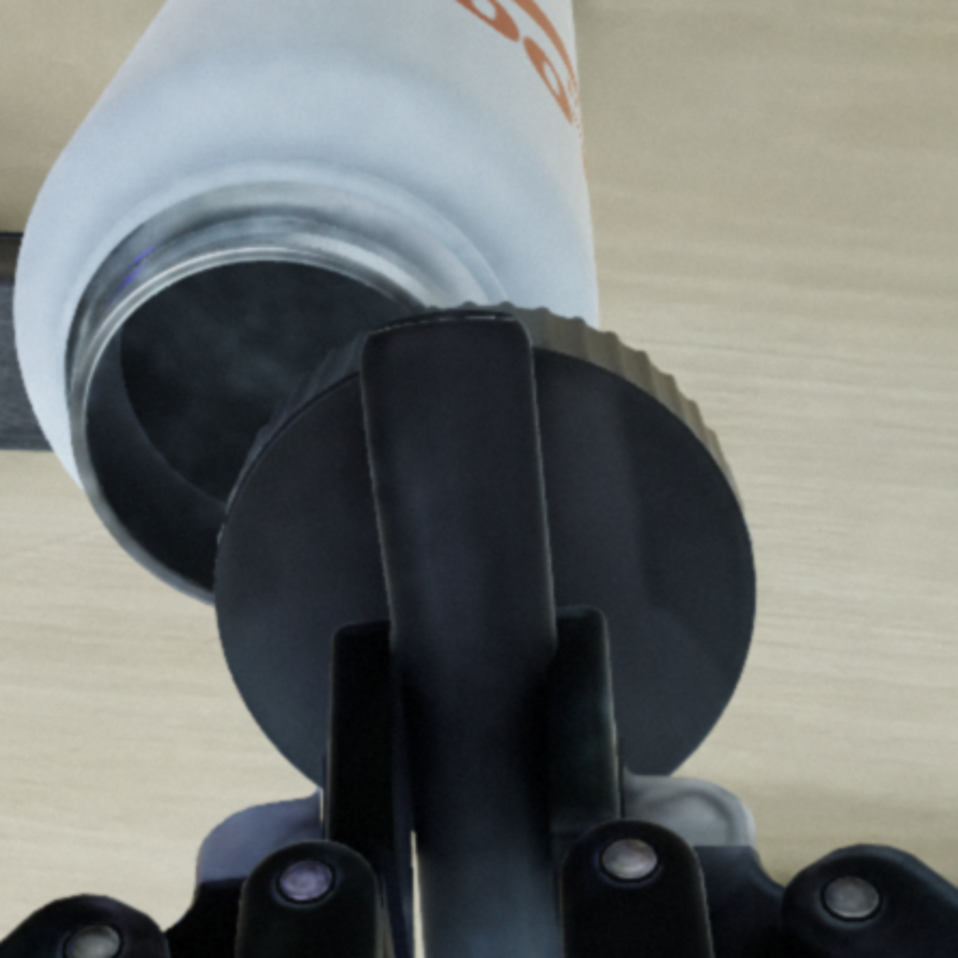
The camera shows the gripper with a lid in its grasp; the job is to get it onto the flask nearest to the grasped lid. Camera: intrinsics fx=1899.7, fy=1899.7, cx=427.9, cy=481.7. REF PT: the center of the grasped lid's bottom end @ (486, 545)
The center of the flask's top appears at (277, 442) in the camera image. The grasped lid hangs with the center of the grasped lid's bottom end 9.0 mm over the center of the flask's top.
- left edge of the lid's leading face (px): (235, 509)
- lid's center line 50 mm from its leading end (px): (480, 715)
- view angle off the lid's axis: 22°
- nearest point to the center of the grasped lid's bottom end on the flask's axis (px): (270, 472)
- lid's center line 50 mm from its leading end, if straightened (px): (479, 767)
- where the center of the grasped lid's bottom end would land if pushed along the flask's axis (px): (487, 513)
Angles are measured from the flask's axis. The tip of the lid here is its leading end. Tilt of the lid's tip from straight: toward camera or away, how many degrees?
Away, 8°
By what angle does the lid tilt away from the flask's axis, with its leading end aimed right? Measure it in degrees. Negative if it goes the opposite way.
1
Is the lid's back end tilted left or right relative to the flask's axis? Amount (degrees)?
left, 1°
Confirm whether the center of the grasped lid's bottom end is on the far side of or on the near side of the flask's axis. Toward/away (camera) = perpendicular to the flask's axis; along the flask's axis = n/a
far side
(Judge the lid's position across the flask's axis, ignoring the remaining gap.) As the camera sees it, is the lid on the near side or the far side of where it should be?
the far side
